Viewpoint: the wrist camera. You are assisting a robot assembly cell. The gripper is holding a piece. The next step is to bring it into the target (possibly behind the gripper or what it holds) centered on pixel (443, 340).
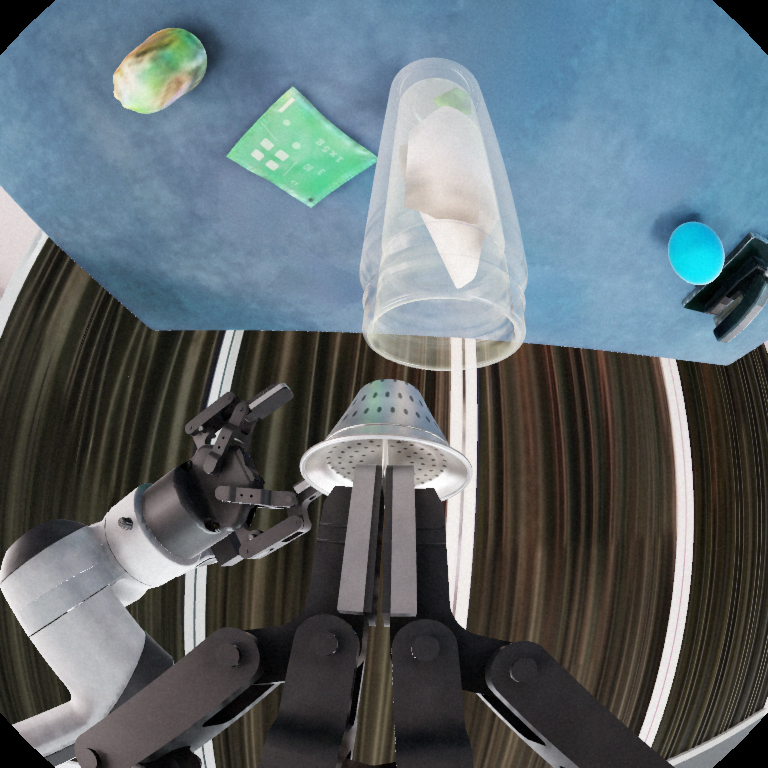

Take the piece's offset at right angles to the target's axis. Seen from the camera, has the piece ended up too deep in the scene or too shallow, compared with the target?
Too shallow

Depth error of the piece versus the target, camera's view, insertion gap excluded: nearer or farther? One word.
nearer

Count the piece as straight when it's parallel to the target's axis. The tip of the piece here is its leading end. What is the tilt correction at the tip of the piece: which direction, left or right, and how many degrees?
Right, 3°

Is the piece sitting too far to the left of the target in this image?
Yes

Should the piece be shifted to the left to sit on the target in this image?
No

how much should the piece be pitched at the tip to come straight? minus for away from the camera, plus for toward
+19°

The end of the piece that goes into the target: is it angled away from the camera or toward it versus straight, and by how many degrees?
Away from the camera, 19°

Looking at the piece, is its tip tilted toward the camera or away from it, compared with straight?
away
